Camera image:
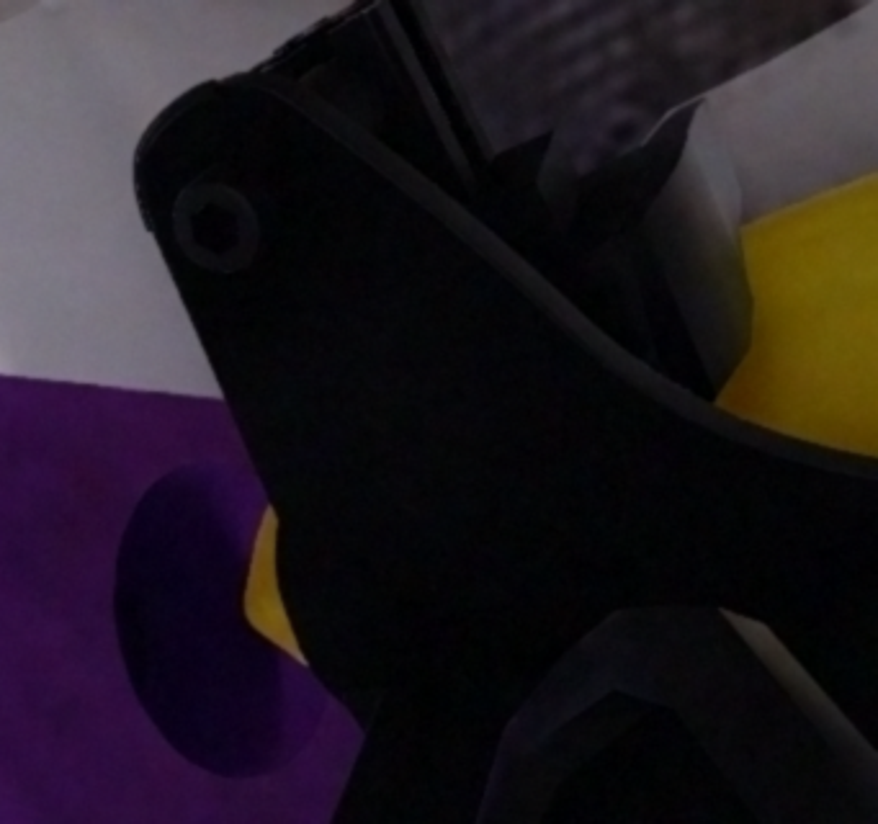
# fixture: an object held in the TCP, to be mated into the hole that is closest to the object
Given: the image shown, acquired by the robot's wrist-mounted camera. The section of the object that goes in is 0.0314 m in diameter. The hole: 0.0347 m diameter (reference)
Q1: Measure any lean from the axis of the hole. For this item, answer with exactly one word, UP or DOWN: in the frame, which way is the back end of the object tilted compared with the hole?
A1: UP

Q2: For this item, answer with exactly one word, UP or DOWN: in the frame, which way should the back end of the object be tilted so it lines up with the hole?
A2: DOWN

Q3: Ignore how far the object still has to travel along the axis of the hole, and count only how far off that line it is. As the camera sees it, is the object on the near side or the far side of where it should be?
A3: the near side

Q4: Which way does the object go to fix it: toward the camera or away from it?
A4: Away from the camera, 3.5 mm.

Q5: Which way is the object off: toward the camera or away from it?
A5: Toward the camera, 3.5 mm.

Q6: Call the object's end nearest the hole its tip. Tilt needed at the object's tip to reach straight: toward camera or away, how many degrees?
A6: Away, 21°

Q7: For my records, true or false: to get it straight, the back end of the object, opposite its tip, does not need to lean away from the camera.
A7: True
